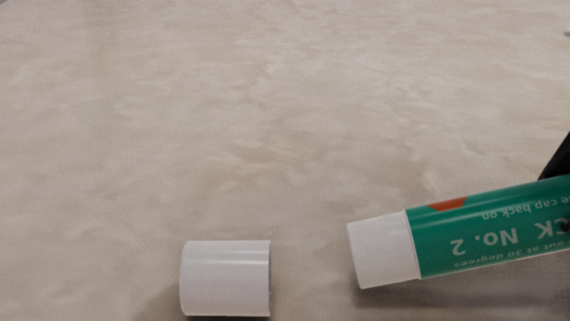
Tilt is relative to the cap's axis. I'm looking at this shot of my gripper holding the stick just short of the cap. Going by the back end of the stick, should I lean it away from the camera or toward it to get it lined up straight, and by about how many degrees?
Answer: Away from the camera, 8°
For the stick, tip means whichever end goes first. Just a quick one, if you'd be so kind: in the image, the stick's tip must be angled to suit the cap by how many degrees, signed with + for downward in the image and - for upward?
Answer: -12°
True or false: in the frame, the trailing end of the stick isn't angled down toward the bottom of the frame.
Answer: True
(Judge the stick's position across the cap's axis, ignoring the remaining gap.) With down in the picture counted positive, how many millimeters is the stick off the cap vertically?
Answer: -5.7 mm
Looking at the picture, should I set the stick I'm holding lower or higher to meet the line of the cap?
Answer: lower
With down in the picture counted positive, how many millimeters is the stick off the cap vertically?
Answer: -5.7 mm
